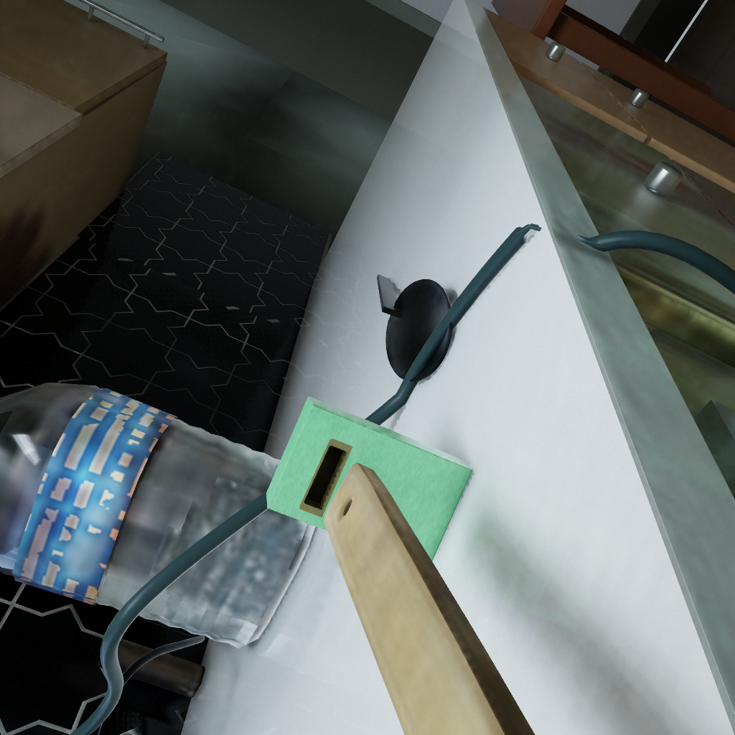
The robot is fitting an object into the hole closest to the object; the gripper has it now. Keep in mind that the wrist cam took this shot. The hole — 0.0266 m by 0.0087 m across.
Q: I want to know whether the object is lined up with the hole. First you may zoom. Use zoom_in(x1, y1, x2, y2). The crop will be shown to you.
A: zoom_in(230, 360, 440, 570)
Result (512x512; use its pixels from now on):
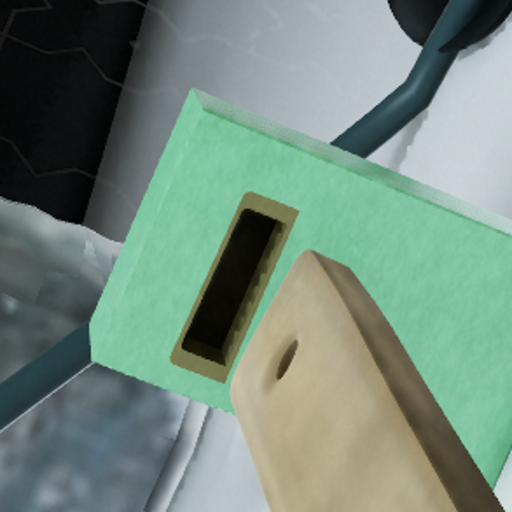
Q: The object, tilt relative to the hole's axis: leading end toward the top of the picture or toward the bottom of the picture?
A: Up
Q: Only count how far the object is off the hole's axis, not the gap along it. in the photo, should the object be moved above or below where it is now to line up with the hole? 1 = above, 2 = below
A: 2
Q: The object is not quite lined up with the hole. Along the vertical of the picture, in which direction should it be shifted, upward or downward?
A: Downward
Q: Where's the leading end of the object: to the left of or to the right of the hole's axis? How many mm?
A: 3.1 mm right
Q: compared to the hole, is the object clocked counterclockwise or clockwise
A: clockwise
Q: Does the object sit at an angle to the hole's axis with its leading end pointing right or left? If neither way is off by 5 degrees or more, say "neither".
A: neither
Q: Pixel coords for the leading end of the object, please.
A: (282, 322)
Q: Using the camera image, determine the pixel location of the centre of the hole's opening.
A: (233, 286)
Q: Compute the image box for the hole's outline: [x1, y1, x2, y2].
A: [179, 205, 288, 366]
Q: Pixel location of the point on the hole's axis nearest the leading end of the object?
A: (261, 359)
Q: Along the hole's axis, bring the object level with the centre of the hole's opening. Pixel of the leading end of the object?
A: (251, 254)
